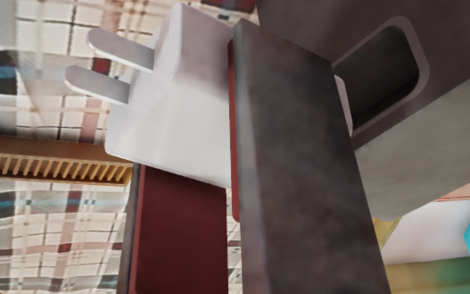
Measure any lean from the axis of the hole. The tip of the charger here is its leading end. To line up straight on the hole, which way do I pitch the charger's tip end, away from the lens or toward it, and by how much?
Away from the lens, 6.4°

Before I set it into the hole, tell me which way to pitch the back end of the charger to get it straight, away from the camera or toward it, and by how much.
Toward the camera by 6.4°

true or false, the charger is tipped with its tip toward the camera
true

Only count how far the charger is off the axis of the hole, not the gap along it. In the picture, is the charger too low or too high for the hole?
It's too low in the picture.

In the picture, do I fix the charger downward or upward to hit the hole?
Fix it upward in the picture.

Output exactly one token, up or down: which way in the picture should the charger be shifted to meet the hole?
up
